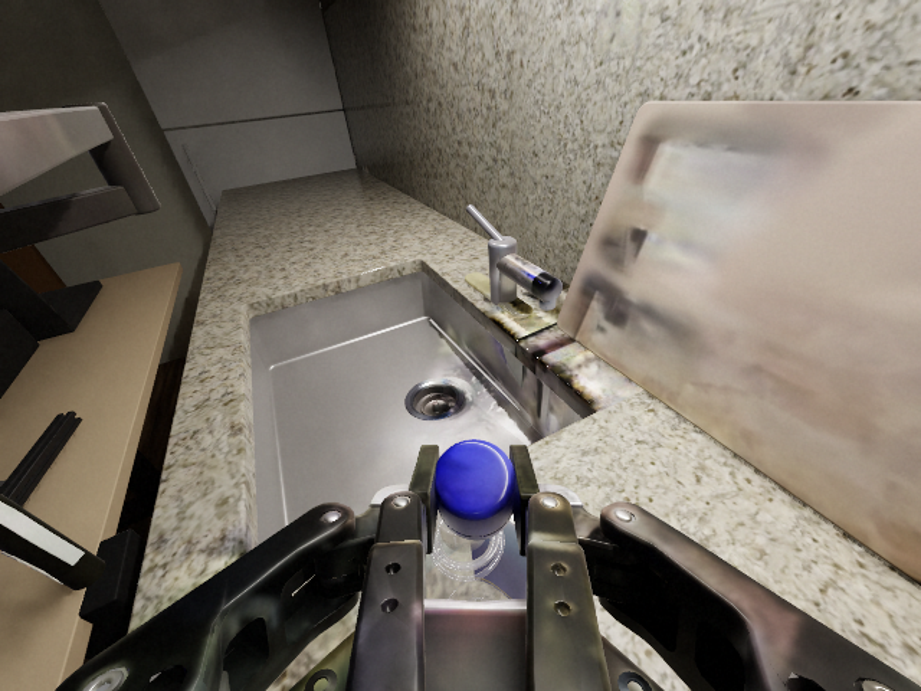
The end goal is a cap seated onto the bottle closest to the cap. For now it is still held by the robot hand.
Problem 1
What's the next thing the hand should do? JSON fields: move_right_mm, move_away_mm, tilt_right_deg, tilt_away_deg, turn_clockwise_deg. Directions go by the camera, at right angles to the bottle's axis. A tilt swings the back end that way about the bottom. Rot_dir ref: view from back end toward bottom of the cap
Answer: {"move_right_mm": -6.3, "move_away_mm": 2.4, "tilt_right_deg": 0, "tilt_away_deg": 10, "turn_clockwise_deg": 0}

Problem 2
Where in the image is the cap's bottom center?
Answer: [475, 499]

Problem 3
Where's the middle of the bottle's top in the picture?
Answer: [461, 507]

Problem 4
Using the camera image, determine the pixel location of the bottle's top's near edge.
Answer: [464, 538]

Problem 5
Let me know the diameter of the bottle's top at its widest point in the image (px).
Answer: 61 px

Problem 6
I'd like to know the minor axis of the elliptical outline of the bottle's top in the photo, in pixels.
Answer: 56 px

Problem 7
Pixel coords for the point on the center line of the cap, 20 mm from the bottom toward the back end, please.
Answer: [473, 477]

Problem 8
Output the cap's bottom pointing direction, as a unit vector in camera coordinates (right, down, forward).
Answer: [0.07, 0.70, 0.71]

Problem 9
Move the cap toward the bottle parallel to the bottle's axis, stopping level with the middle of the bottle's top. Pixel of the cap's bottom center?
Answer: [477, 510]
